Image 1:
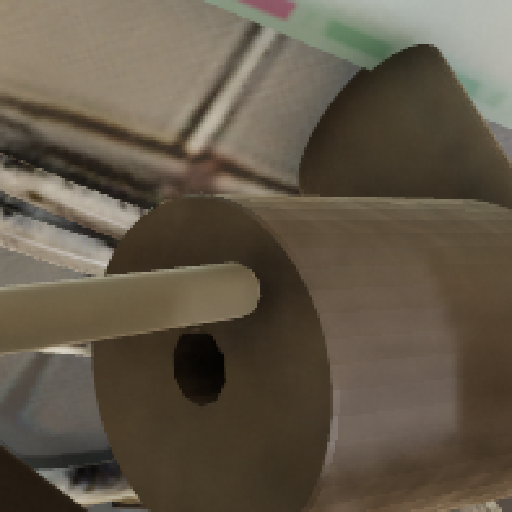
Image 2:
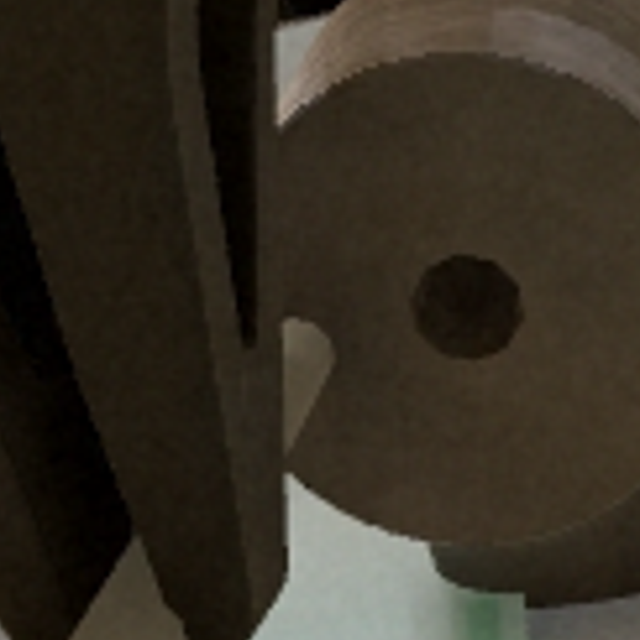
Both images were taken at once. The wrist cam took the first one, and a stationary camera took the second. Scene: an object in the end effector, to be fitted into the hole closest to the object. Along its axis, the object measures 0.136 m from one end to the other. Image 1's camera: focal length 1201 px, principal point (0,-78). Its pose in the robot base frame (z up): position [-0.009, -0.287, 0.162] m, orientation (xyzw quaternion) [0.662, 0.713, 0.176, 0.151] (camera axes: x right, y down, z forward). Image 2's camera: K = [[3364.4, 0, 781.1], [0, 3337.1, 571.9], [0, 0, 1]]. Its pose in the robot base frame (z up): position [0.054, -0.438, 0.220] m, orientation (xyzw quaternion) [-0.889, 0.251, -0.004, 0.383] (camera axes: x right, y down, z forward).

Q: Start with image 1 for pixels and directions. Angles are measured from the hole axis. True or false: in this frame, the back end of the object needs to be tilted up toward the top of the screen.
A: True

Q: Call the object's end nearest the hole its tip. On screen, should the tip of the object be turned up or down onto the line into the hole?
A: down

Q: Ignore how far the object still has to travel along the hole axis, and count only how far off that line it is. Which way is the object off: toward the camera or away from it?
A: Toward the camera, 10 mm.

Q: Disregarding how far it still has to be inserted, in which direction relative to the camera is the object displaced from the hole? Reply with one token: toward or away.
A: toward

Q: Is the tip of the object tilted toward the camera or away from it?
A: away

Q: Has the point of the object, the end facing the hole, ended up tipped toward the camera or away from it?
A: Away from it

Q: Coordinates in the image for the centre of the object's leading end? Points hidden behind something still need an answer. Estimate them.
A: (243,289)

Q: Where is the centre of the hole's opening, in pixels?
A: (198,367)

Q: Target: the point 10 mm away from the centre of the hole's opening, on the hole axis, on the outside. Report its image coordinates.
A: (128,373)

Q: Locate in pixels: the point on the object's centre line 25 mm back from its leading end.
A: (57,313)

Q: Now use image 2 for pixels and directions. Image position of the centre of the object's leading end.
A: (297,353)

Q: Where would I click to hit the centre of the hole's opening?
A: (467,308)

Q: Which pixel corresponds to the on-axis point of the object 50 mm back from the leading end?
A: (186,544)

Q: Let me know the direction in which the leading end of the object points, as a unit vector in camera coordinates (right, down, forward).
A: [-0.02, -0.28, 0.96]

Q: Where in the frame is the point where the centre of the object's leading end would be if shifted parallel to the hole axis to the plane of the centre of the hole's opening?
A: (300,345)

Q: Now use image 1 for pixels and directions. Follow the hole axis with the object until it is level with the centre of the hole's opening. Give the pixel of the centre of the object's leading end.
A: (255,288)

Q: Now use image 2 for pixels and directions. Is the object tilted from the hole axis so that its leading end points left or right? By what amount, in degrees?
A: right, 2 degrees
